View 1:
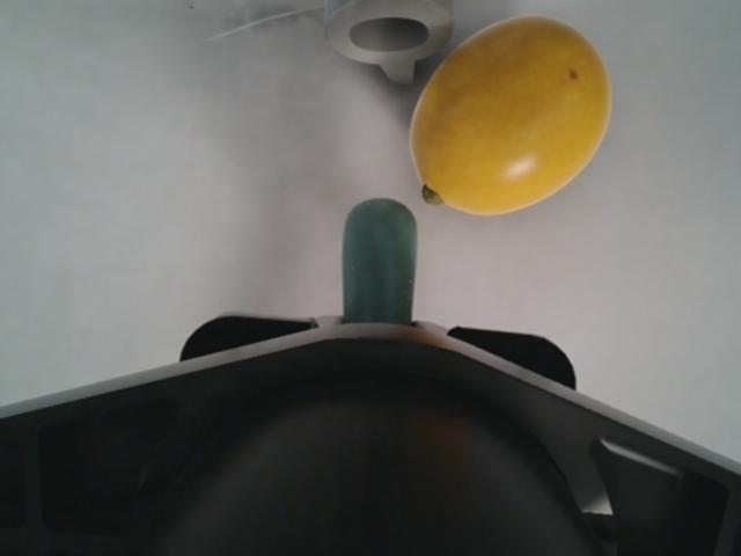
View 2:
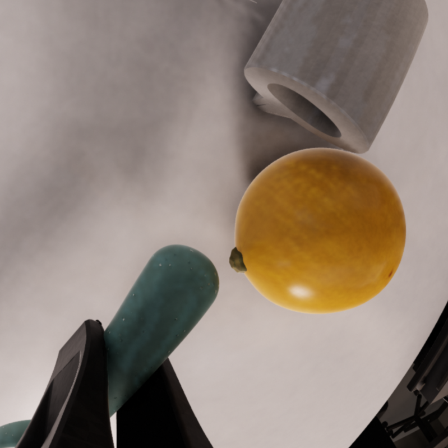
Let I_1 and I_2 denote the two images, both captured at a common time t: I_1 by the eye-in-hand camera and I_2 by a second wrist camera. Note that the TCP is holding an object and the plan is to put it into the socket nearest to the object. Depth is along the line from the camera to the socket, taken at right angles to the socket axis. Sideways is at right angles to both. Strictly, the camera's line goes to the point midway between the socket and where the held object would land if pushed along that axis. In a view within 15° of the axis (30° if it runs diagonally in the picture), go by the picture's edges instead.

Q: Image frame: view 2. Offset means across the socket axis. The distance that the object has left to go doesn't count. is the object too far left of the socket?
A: yes
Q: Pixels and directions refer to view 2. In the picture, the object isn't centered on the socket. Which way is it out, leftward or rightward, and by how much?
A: Leftward, 3 mm
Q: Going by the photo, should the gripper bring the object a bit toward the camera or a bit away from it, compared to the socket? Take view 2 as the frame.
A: A bit toward the camera, 1 mm.
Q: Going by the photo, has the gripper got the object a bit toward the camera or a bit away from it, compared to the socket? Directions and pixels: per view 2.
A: A bit away from the camera, 1 mm.
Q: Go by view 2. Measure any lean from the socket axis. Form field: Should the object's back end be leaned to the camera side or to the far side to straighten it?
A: The back end should be leaned 5° to the far side.
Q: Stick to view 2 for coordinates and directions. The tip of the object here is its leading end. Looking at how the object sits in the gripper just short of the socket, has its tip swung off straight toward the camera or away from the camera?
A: Its tip has swung 5° away from the camera.
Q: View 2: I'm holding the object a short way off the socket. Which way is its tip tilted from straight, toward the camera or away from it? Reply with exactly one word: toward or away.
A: away
